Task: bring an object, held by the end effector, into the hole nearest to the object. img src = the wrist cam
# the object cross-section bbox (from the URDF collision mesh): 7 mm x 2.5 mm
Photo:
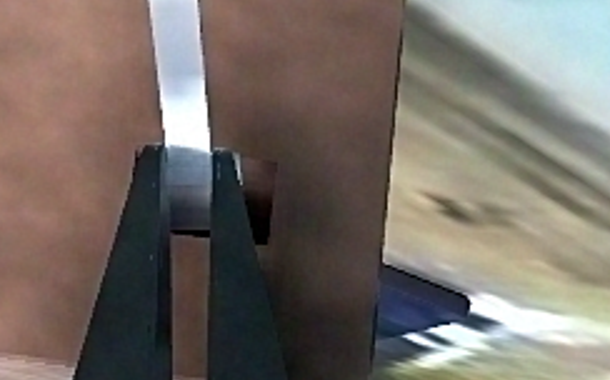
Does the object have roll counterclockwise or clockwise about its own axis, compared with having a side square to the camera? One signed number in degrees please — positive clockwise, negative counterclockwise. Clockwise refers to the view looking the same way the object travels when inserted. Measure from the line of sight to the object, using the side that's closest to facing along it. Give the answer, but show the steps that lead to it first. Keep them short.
Across its leading end, its midline runs from (147, 215) to (241, 215)
Square to the camera, that would run from (147, 220) to (241, 210)
So it's rolled about 7° clockwise
=> 7
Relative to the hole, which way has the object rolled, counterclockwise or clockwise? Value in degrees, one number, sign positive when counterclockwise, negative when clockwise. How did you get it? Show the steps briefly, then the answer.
Across its leading end, its midline runs from (147, 215) to (241, 215)
Matched to the hole, that would run from (148, 210) to (241, 220)
So it's rolled about 6° counterclockwise
=> 6
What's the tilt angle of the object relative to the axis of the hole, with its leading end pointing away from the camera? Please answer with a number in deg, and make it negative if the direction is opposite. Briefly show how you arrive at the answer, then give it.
If it were straight, the object would be seen about 16° from end-on
It's seen about 28° from end-on
Its tail end leans 28 - 16 = 12° farther from the camera, so its leading end points closer to the camera
=> -12
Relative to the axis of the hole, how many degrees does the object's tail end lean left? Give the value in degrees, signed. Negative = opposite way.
0
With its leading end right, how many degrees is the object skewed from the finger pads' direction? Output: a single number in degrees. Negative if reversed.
-1
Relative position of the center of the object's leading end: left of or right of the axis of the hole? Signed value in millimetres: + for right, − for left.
-0.7
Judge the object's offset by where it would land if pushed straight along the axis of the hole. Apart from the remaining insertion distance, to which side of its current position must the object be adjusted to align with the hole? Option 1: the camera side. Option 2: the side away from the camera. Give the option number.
2
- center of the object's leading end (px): (194, 215)
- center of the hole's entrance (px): (201, 194)
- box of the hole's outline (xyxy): [124, 145, 277, 245]
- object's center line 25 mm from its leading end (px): (175, 27)
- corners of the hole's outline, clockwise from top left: (137, 145), (277, 161), (267, 245), (124, 227)
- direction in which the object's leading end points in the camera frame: [0.04, 0.58, 0.81]
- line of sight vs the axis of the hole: 16 degrees
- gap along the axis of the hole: 7.4 mm
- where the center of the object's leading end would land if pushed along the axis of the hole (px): (197, 240)
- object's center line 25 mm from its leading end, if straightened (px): (183, 104)
